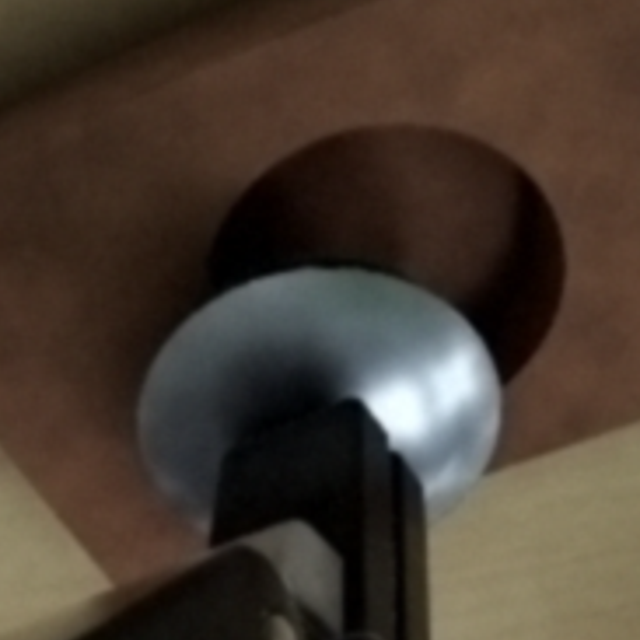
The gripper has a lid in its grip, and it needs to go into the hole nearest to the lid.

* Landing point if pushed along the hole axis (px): [313, 371]
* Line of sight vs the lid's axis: 36 degrees
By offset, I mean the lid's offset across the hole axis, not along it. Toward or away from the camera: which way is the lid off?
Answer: Away from the camera
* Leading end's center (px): [316, 396]
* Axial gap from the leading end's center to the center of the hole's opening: 6 mm
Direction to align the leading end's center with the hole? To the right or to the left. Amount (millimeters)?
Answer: 13 mm right
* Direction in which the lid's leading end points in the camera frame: [-0.07, -0.62, 0.78]
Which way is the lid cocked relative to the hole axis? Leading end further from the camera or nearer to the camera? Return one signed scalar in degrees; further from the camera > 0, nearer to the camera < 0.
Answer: 3
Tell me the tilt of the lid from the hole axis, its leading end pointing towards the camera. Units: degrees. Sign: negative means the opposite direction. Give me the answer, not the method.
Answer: -3
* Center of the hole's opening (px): [388, 292]
